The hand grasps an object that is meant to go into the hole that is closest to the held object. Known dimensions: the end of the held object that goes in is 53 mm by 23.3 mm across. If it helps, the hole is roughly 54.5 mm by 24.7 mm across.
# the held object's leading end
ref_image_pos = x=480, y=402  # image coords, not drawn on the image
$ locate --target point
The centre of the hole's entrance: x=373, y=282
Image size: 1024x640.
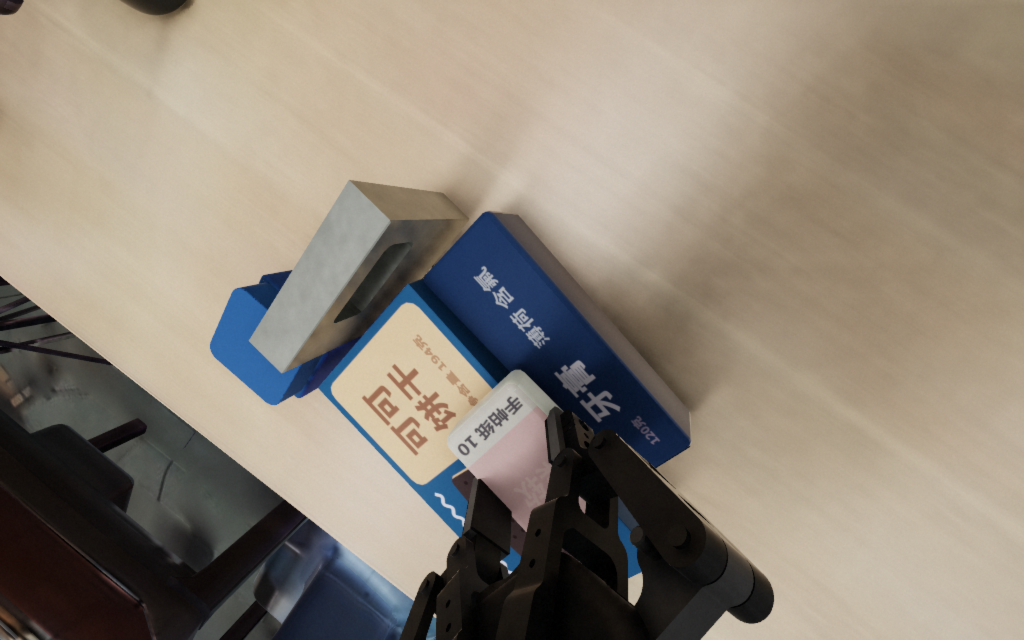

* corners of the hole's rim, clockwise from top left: x=389, y=244, x=416, y=241, x=361, y=313, x=330, y=325
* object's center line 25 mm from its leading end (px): x=514, y=436
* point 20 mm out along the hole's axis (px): x=402, y=310
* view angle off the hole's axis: 72°
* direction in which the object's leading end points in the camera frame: [-0.70, -0.71, -0.01]
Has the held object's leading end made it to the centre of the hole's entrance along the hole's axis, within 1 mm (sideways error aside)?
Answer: no
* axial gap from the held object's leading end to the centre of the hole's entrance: 81.1 mm
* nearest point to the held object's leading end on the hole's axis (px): x=489, y=395
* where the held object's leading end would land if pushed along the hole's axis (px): x=369, y=293
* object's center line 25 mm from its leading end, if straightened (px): x=514, y=436
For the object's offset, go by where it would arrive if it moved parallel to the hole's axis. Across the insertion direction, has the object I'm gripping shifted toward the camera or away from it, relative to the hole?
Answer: It has shifted away from the camera.
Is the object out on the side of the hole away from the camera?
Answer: Yes
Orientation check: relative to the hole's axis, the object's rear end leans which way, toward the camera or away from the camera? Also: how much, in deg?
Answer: away, 1°
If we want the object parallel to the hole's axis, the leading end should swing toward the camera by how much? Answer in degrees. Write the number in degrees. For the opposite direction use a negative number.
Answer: -1
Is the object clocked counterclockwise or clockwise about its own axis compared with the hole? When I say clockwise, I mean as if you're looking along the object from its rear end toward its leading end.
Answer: clockwise
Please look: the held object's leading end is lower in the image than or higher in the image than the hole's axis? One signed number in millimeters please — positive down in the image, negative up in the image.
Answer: 5.4
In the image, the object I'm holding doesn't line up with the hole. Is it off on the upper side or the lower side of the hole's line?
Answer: lower
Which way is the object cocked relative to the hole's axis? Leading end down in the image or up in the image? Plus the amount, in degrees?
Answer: up, 1°
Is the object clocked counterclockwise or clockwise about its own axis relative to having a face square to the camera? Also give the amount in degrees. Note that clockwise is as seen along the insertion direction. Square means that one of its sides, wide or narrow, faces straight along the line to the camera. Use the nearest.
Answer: counterclockwise, 26°
